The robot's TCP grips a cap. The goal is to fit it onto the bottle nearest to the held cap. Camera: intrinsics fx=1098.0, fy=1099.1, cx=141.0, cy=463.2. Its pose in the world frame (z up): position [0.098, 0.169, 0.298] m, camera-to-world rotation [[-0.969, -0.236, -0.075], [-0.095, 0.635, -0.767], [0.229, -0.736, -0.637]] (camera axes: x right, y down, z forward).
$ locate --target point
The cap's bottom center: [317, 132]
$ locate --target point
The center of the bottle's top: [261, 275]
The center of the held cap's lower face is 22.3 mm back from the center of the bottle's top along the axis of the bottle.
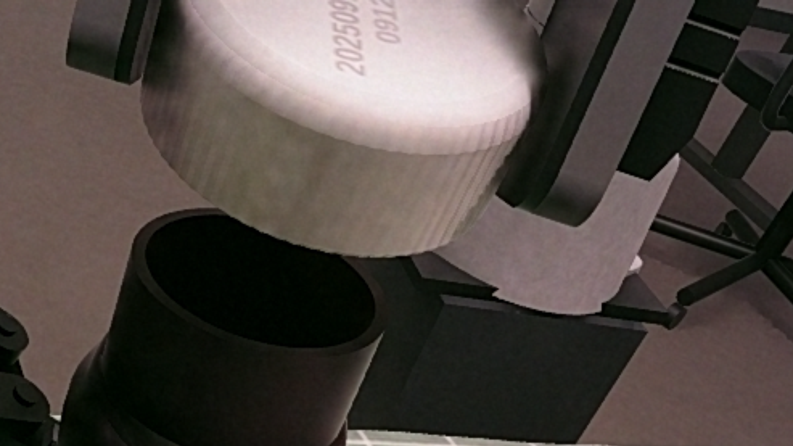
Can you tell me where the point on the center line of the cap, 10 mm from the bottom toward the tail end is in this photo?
[347, 54]

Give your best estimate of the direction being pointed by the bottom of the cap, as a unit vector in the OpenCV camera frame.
[-0.20, 0.59, 0.78]

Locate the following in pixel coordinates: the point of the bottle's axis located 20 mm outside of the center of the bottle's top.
[311, 133]

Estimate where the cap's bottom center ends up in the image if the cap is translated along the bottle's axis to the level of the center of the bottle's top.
[259, 295]

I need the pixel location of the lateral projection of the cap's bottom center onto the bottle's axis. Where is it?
[318, 114]

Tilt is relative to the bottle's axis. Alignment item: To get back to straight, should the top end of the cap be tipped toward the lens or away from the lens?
The top end should be tipped 12° away from the lens.

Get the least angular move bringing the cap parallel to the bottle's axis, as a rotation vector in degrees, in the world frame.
[12, 0, 0]

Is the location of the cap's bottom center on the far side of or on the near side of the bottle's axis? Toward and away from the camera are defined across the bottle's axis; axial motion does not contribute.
near side

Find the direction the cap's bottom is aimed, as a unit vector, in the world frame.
[-0.01, -0.20, -0.98]
